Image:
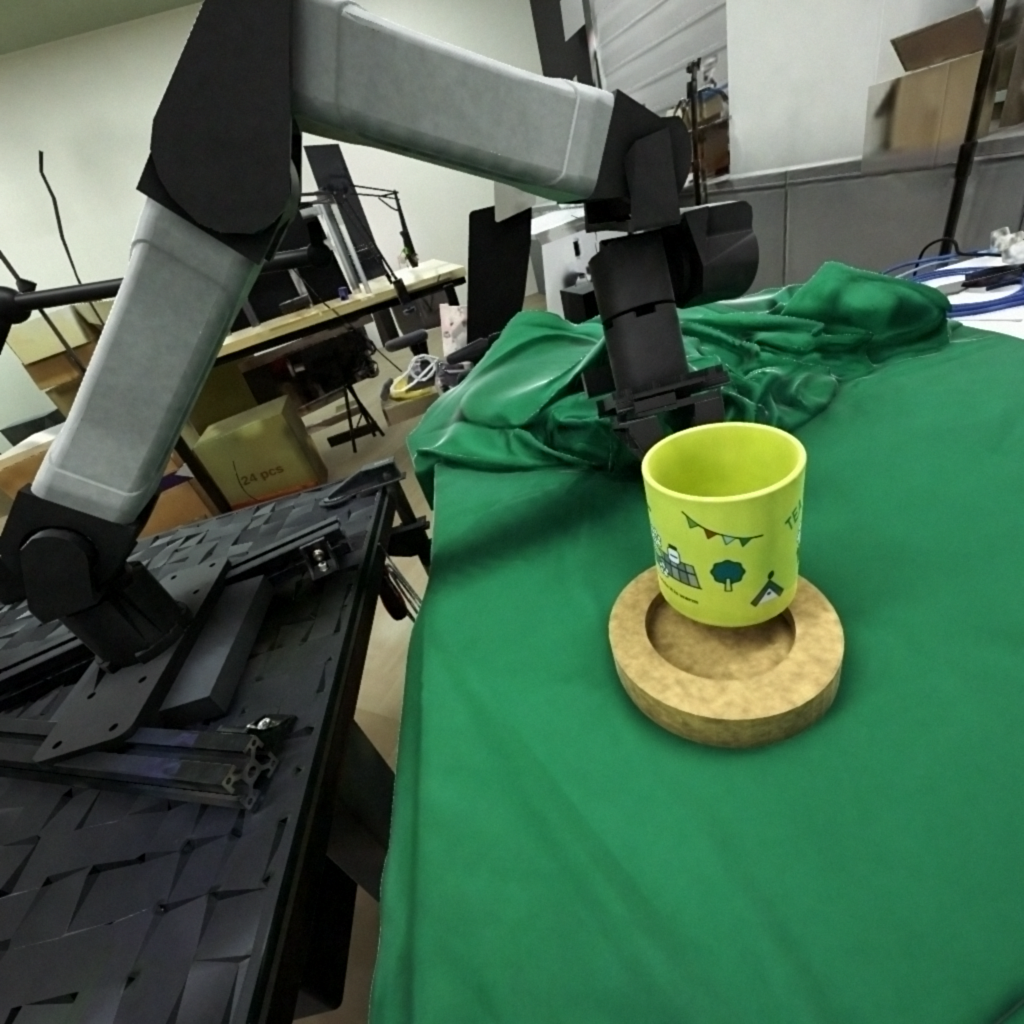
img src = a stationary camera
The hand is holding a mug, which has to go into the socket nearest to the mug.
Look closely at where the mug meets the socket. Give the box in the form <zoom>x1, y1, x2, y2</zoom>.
<zoom>510, 390, 850, 730</zoom>
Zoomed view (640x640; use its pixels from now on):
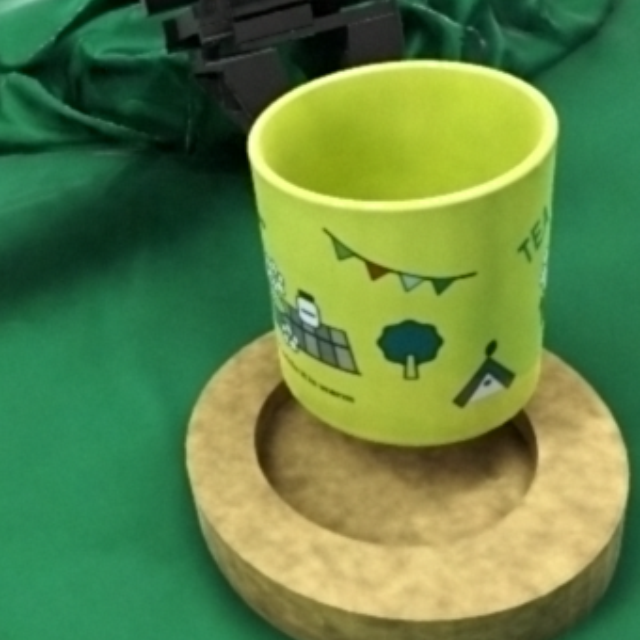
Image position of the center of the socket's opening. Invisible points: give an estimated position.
[388, 435]
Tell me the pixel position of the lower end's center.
[403, 360]
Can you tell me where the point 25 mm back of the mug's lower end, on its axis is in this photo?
[401, 306]
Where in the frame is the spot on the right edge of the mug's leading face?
[536, 360]
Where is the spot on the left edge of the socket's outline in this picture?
[254, 432]
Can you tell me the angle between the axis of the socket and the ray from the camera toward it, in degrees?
42
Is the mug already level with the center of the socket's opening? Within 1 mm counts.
no
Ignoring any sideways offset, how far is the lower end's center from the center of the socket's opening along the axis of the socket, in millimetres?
12.1 mm
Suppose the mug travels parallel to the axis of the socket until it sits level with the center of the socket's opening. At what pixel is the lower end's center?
[404, 384]
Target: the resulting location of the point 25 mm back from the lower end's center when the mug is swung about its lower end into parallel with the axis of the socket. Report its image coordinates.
[401, 306]
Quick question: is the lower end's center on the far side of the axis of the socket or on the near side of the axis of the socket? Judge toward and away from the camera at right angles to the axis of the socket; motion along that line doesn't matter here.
far side
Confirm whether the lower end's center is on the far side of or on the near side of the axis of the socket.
far side
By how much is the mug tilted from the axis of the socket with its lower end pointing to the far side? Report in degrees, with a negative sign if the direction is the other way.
-1
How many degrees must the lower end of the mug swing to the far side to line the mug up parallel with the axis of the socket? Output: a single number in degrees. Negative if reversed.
1
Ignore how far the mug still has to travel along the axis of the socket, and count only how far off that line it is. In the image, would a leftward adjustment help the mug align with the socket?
Yes
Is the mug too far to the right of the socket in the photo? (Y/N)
Y
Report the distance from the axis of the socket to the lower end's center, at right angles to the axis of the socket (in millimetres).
25.6
